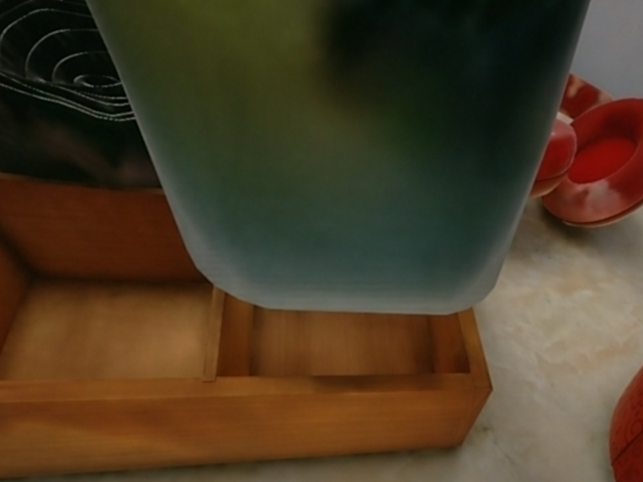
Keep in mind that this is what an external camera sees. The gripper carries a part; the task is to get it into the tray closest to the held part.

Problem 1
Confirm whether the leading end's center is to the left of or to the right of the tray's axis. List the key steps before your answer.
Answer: Leading end at (356, 206), tray at (347, 283)
Gap along the axis ≈ 40.7 mm
Pushed straight in, it lands at (352, 306)
Its miss has a component of 5.4 px to the right
Scale that way ≈ 2.84 px/mm
Offset = 5.4 / 2.84 = 1.9 mm
So: Right

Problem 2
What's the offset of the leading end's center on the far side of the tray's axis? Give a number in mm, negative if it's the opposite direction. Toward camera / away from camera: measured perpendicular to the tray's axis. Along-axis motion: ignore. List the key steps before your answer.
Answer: Leading end at (356, 206), tray at (347, 283)
Gap along the axis ≈ 40.7 mm
Pushed straight in, it lands at (352, 306)
Its miss has a component of 22.8 px nearer to the camera
Scale that way ≈ 2.03 px/mm
Offset = 22.8 / 2.03 = 11.2 mm
So: -11.2

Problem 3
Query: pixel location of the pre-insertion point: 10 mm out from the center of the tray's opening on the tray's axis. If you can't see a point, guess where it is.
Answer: (348, 262)

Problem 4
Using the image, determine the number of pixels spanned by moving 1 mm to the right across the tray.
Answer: 2.8

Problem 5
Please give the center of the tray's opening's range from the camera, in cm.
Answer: 16.9 cm

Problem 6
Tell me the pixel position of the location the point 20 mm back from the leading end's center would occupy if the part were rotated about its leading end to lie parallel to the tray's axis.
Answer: (358, 133)
